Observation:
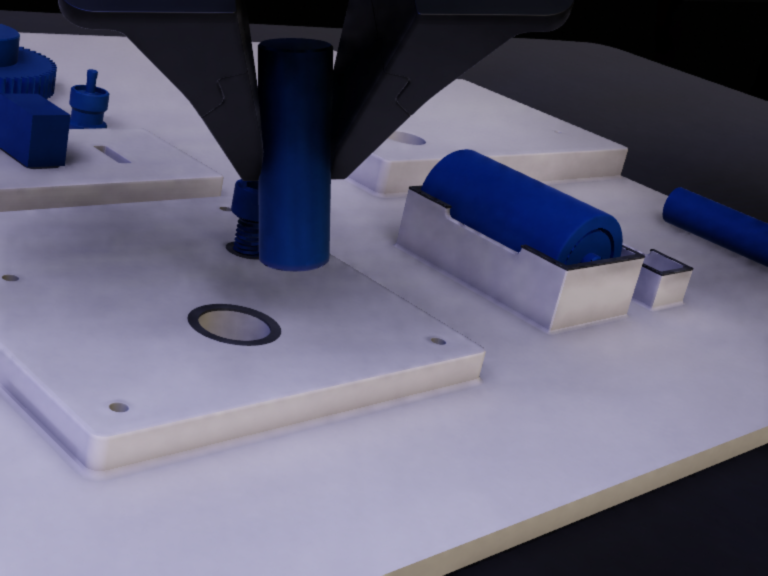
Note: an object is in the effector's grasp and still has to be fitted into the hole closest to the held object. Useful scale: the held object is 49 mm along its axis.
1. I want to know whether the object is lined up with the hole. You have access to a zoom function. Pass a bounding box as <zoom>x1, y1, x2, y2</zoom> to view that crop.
<zoom>90, 0, 530, 440</zoom>
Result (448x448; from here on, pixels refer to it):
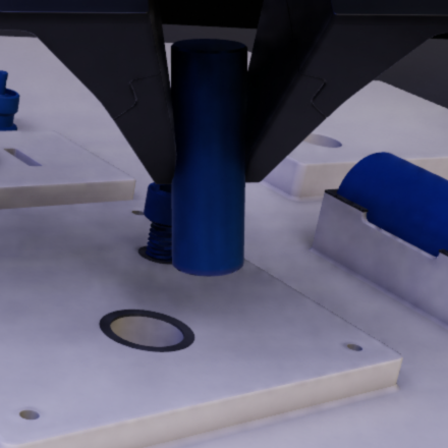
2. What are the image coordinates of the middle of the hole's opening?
(147, 329)
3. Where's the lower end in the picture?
(208, 264)
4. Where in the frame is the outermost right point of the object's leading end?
(243, 265)
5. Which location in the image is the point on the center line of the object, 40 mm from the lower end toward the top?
(209, 88)
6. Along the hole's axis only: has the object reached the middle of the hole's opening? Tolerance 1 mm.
no
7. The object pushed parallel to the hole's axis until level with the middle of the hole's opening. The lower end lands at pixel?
(193, 339)
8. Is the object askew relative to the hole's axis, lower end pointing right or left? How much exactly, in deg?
right, 10°
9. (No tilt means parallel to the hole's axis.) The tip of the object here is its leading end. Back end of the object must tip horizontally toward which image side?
Right
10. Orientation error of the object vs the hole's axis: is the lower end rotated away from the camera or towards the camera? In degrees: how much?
towards, 1°
